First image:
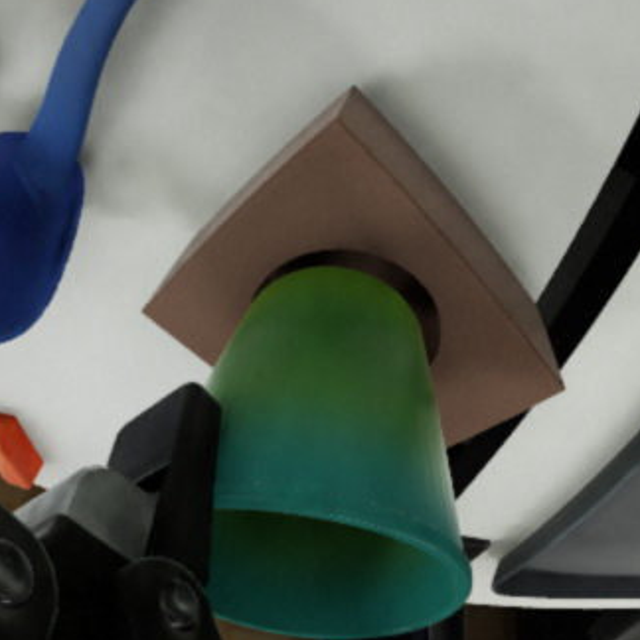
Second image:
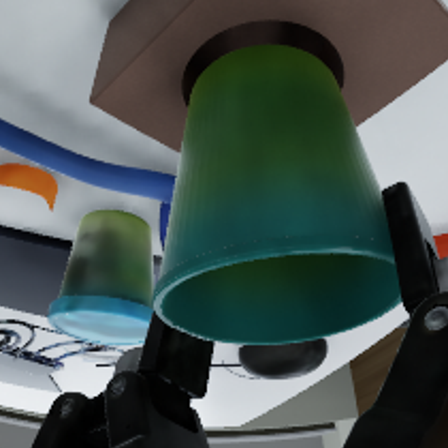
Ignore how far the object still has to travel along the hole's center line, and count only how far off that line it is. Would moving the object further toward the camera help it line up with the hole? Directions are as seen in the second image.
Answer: Yes

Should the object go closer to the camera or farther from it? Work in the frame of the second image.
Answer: Closer
